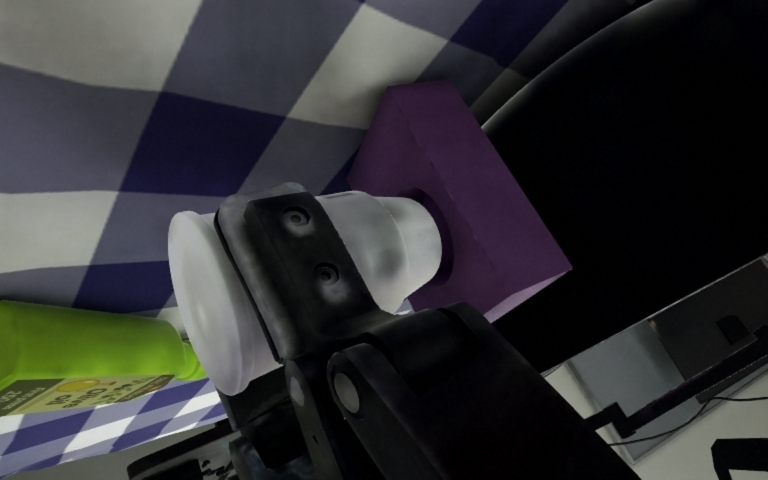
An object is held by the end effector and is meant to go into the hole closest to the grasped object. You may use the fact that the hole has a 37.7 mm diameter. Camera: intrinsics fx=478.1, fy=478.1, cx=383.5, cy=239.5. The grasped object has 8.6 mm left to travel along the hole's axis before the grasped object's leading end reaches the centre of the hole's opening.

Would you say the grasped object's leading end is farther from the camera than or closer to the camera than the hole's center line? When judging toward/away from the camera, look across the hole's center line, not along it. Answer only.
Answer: Closer

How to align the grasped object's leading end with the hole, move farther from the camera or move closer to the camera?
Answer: Farther

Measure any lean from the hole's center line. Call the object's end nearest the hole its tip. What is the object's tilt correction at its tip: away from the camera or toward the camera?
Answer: The tip needs 8° toward the camera.

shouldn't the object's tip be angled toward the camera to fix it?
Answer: yes
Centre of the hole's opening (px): (419, 239)
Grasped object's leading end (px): (413, 239)
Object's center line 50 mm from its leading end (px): (276, 281)
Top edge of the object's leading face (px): (401, 199)
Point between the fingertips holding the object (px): (234, 247)
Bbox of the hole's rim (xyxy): [390, 187, 453, 289]
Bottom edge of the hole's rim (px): (435, 289)
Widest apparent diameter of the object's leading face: 85 px
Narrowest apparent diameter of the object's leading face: 55 px
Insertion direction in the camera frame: [0.84, -0.25, 0.48]
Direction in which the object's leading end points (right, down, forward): [0.77, -0.23, 0.60]
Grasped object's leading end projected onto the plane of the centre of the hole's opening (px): (434, 233)
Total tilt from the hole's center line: 8 deg
